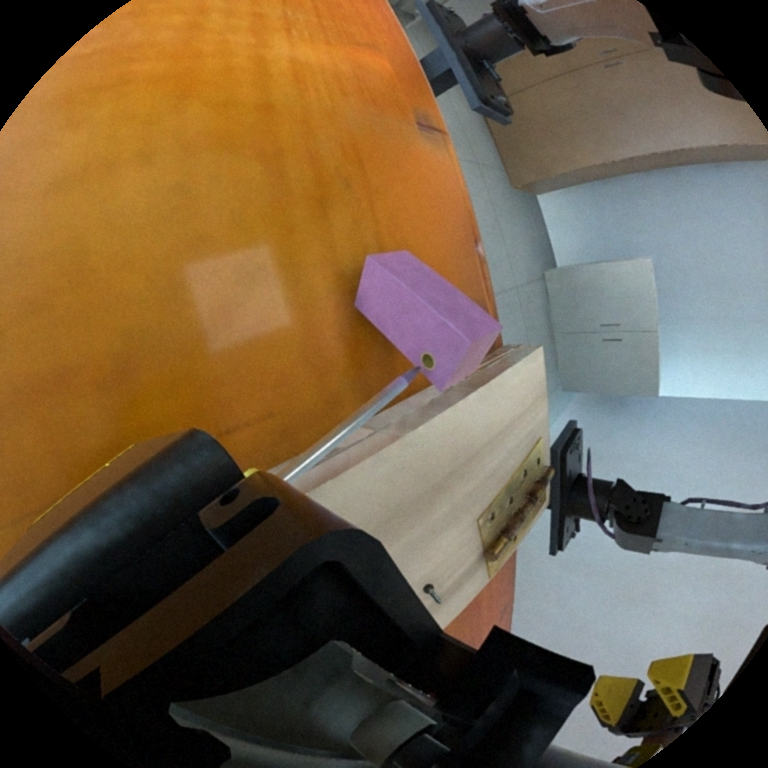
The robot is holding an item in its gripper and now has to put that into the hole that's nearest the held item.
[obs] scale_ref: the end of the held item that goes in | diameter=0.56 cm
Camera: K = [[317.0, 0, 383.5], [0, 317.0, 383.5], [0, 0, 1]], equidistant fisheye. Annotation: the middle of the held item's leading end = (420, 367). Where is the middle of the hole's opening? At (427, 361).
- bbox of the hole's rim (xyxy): [422, 353, 433, 368]
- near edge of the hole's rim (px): (432, 358)
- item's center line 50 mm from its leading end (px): (340, 433)
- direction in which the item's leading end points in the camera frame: [0.64, -0.50, 0.58]
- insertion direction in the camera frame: [0.74, -0.36, 0.56]
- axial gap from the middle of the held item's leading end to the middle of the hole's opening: 2.9 mm
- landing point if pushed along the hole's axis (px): (424, 365)
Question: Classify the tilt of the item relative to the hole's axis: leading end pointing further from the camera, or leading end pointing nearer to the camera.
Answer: further
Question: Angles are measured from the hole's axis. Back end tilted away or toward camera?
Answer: toward
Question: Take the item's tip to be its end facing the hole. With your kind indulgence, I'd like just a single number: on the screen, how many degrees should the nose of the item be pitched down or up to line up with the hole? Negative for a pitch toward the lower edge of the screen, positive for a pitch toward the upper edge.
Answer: -10°
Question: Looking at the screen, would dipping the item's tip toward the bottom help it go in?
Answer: Yes
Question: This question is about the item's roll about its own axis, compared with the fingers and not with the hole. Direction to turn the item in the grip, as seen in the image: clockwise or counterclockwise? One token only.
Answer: clockwise
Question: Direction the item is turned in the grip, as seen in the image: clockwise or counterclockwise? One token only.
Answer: counterclockwise
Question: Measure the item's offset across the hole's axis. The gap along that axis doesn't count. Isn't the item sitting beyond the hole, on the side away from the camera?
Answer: Yes
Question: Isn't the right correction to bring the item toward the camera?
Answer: Yes
